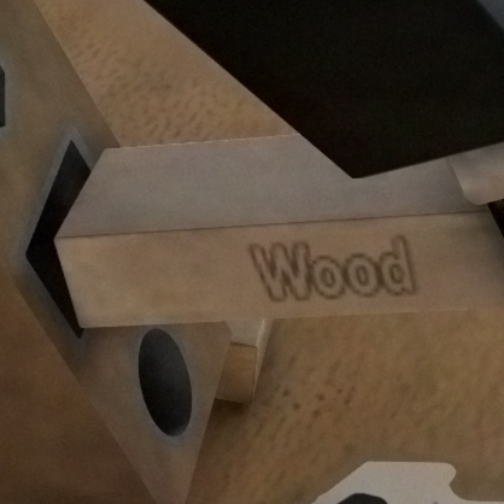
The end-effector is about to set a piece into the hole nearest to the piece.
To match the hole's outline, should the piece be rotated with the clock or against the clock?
against
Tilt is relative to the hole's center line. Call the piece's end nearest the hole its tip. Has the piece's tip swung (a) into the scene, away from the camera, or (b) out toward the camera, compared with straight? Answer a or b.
b
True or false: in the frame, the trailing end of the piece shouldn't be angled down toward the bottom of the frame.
True
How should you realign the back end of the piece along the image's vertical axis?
Tilt it up
